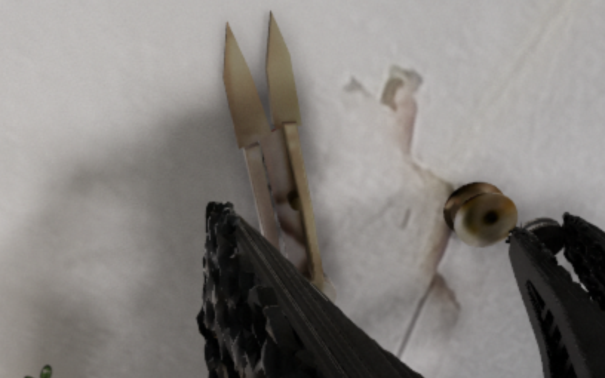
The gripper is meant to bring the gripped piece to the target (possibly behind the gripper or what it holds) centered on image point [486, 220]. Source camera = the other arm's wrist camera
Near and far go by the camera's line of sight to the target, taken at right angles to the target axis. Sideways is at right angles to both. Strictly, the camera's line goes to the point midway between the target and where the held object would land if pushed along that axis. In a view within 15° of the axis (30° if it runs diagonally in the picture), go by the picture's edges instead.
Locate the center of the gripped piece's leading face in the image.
(535, 235)
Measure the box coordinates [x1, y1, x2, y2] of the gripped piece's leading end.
[511, 216, 559, 252]
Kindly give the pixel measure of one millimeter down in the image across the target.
2.7
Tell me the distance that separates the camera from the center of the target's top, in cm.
30.0 cm
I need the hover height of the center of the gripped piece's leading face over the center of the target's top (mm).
16
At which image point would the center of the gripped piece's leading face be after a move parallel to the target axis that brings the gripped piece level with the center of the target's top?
(508, 211)
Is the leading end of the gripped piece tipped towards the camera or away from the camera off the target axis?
towards
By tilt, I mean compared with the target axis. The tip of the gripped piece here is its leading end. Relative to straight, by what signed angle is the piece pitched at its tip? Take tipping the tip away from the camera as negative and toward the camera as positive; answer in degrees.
+9°
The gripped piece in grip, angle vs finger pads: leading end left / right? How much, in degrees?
Can't tell exactly from this view: somewhere between 9° left and 23° right. A closer look or another angle would help.
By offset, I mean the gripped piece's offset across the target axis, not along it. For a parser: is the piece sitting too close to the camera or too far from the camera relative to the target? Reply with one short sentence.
It is too far from the camera.
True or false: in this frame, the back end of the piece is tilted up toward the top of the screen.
False
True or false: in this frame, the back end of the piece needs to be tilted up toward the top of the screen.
True
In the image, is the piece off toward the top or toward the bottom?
Top
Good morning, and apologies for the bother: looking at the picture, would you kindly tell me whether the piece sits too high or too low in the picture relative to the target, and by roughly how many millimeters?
Too high, by 8 mm
